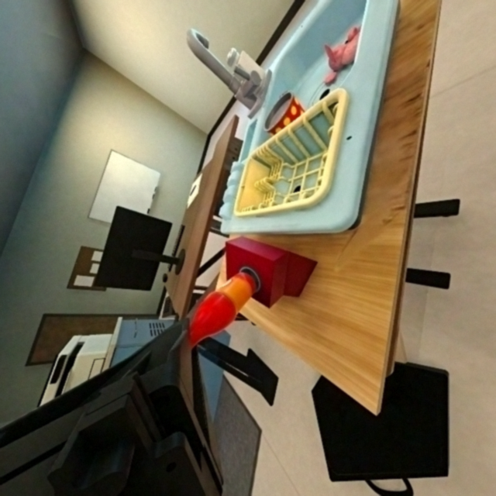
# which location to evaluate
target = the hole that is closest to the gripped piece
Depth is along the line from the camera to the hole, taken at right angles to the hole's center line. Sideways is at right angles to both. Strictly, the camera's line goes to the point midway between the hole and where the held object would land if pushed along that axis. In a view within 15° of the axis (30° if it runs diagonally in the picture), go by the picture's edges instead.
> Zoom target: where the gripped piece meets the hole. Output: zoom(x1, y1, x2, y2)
zoom(120, 240, 270, 390)
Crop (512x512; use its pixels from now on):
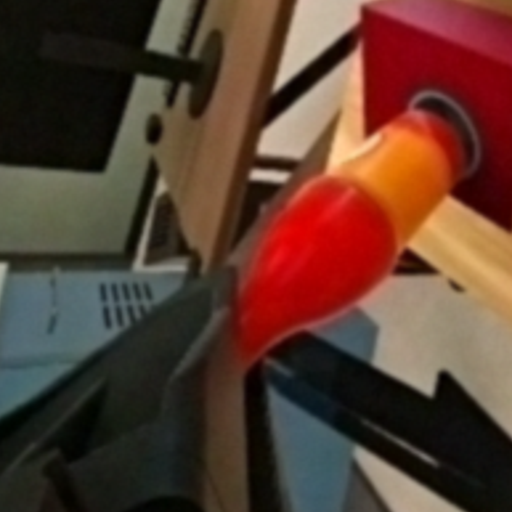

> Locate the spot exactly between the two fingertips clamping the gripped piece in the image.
(221,310)

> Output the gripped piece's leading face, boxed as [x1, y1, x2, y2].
[394, 108, 466, 182]

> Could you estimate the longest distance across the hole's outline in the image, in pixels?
86

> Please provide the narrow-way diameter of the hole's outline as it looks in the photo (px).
54

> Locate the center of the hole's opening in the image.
(441,135)

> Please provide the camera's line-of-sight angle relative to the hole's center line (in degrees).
51

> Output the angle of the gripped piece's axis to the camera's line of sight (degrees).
40

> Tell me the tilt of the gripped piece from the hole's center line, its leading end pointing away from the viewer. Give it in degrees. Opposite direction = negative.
14

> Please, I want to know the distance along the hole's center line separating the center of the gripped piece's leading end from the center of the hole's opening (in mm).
9.6

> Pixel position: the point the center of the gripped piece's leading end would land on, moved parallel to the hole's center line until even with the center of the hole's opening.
(446,135)

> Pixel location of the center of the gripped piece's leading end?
(429,146)
